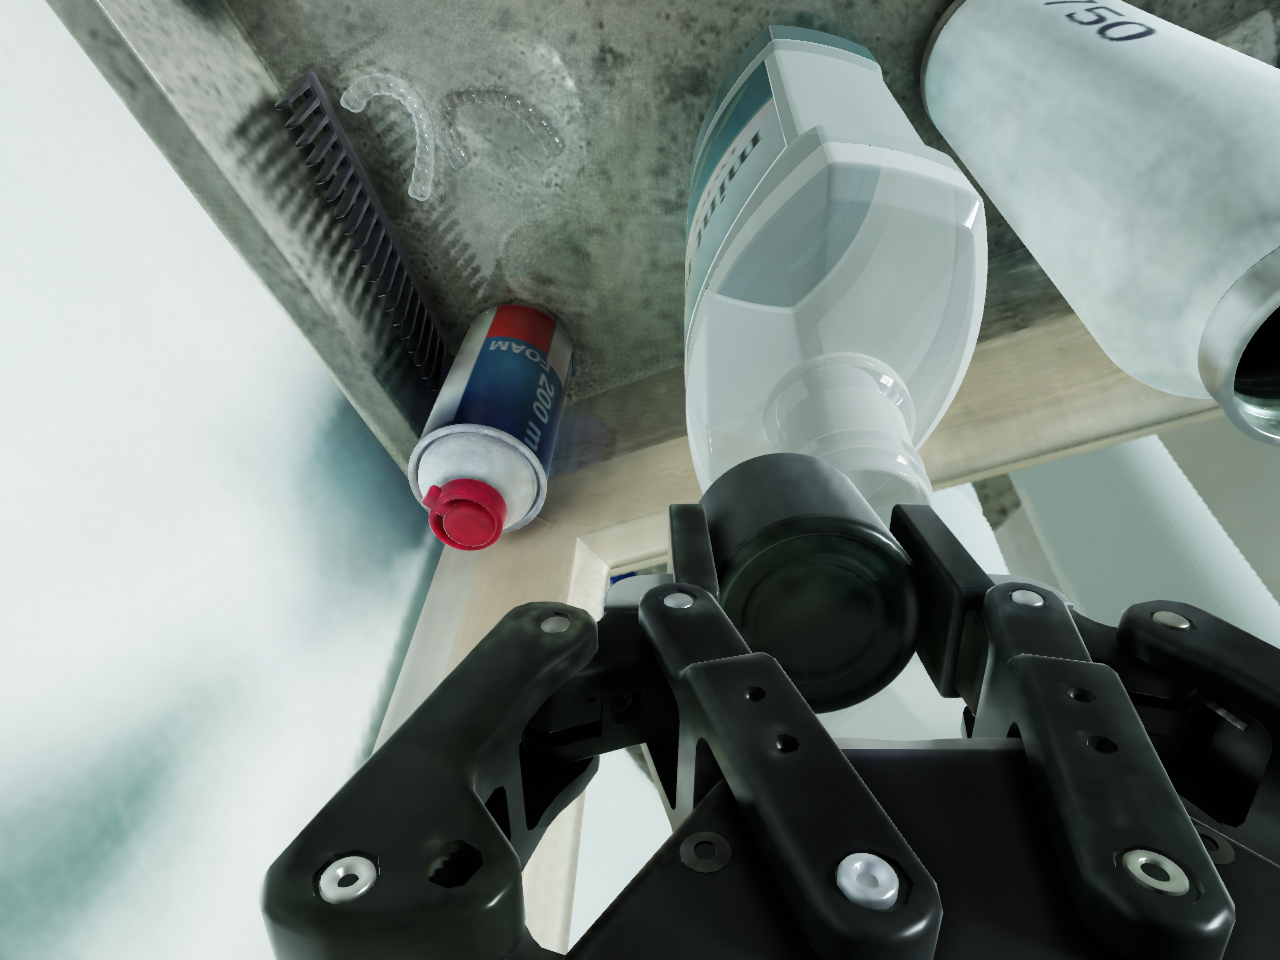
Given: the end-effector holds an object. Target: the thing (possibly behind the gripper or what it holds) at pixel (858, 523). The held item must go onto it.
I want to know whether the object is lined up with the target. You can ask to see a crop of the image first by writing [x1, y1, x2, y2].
[430, 260, 1000, 830]
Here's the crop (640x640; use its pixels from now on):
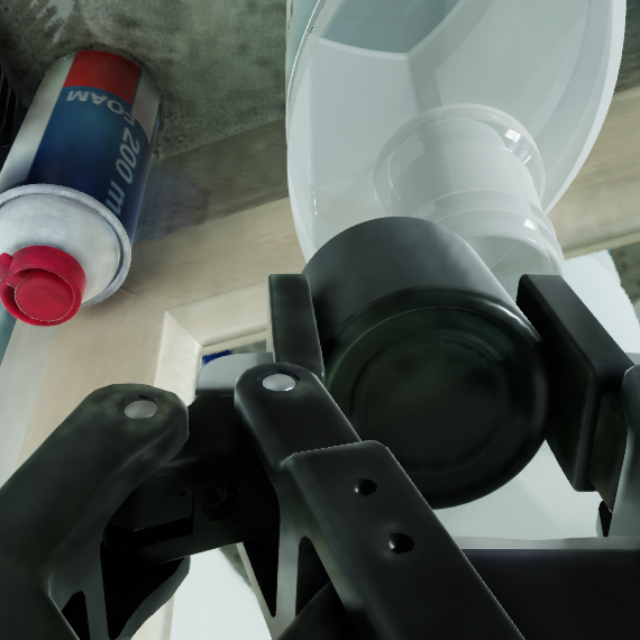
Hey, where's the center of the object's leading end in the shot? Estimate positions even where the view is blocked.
(391, 311)
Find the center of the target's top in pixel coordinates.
(481, 295)
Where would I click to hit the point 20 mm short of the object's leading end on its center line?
(409, 352)
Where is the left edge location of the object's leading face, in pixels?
(292, 333)
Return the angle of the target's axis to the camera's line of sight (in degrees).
43.6
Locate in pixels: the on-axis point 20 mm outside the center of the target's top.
(496, 365)
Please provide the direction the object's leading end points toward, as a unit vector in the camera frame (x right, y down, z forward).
[-0.01, -0.31, 0.95]
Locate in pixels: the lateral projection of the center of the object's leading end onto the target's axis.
(487, 322)
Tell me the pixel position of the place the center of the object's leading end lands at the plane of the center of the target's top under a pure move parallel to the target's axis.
(388, 285)
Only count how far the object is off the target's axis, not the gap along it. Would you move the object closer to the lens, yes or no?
No
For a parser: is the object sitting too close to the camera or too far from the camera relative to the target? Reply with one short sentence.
It is too close to the camera.
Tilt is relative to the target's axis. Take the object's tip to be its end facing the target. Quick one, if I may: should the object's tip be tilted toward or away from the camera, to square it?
Toward
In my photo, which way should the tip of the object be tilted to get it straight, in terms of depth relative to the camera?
Toward the camera
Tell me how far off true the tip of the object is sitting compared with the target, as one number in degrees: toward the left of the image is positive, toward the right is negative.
8.4°
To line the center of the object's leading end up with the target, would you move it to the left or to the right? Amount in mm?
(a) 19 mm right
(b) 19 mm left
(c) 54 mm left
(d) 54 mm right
a
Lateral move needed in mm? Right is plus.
19 mm
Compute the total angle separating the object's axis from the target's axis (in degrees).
21.8
